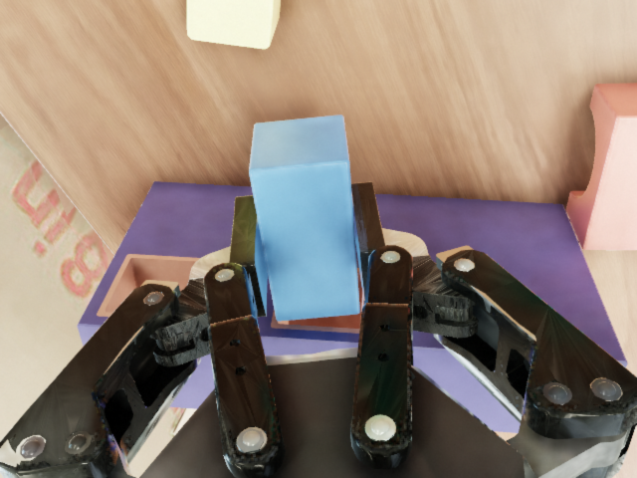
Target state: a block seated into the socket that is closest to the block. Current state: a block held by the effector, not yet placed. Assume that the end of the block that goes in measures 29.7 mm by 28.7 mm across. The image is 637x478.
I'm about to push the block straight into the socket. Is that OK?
No. Tilt the block's rear end 6 deg right, pivoting on its leading end. Turn it 6 deg clockwise, as seen from its rear end. Shift the block 2.1 mm right. Then guide it straight in.

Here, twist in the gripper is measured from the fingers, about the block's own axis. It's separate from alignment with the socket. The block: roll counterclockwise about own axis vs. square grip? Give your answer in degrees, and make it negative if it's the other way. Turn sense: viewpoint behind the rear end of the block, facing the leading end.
-1

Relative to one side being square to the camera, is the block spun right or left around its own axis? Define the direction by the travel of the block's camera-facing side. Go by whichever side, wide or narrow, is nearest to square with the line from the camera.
left

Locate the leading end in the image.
[317, 289]

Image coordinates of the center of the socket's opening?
[323, 296]

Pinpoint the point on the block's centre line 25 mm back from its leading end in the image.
[310, 234]

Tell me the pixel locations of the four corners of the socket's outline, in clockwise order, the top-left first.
[287, 267], [364, 271], [362, 329], [277, 323]

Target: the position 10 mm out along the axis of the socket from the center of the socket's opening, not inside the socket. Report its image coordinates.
[323, 275]

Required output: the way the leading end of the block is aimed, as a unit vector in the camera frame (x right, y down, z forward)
[0.09, 0.79, 0.61]

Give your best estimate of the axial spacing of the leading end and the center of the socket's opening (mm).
3.5

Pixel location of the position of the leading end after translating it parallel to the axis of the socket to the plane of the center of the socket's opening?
[317, 296]

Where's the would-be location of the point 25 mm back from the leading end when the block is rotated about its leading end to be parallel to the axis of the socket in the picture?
[318, 233]
